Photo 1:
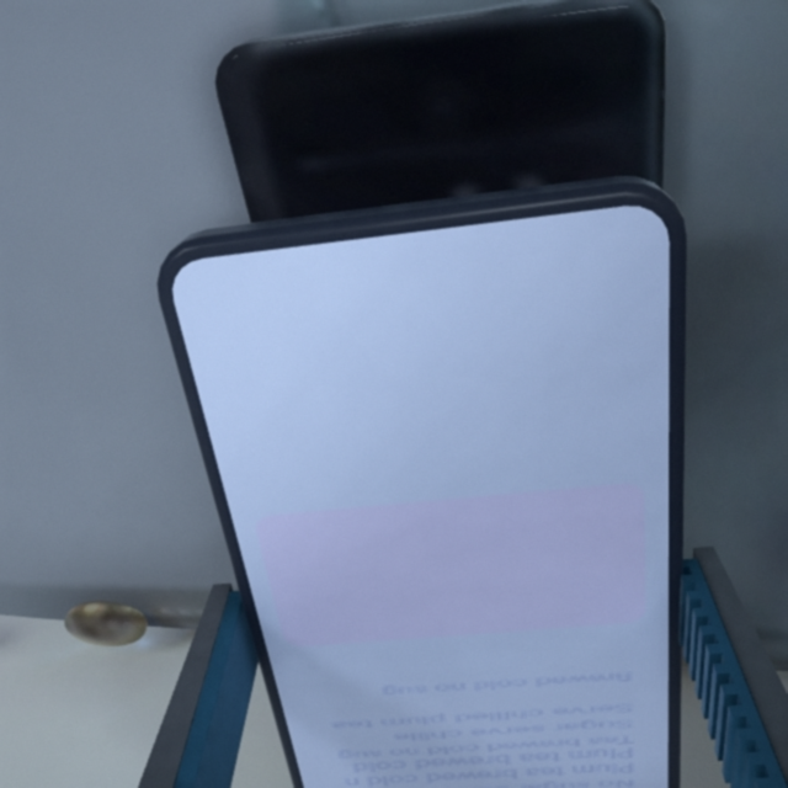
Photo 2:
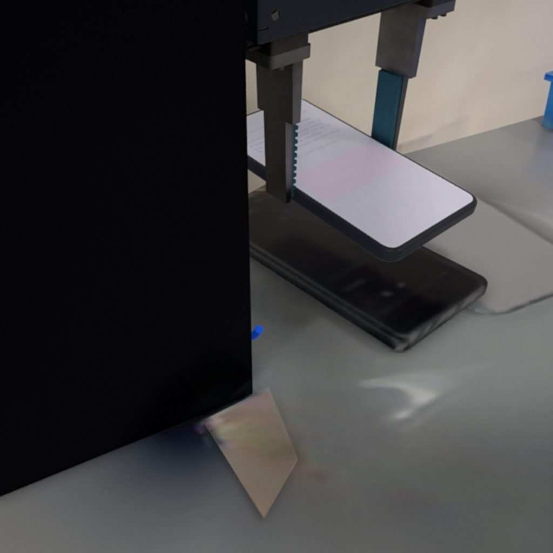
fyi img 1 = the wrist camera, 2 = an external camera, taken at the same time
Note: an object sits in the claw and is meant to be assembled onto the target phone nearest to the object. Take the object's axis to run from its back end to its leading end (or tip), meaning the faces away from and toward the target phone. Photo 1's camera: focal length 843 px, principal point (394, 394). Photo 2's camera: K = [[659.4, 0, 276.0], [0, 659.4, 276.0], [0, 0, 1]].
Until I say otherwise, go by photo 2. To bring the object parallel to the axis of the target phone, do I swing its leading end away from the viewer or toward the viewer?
toward
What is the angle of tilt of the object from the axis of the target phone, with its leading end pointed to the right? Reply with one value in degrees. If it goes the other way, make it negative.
-5
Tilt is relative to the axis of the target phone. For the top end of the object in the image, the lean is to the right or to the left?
right
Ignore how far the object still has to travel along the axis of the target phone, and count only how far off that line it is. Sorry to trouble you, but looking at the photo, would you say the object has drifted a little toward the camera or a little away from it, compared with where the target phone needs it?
away
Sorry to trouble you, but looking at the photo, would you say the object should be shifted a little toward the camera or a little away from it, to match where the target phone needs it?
toward
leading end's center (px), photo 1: (459, 586)
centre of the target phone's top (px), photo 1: (480, 423)
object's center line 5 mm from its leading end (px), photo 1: (459, 603)
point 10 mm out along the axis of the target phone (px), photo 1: (482, 449)
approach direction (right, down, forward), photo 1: [0.04, -0.54, 0.84]
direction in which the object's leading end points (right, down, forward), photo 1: [0.05, -0.44, 0.90]
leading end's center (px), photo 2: (336, 173)
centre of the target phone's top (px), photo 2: (333, 243)
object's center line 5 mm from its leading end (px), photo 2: (337, 166)
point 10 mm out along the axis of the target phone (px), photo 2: (334, 230)
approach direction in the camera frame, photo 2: [0.00, 0.80, 0.60]
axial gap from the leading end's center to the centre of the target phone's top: 43.4 mm
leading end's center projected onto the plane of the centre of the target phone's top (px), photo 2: (332, 234)
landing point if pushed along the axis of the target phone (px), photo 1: (453, 453)
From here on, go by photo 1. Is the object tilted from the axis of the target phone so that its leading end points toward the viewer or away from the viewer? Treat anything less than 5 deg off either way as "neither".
away
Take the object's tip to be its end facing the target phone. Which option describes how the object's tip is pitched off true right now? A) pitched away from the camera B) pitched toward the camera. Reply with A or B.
A
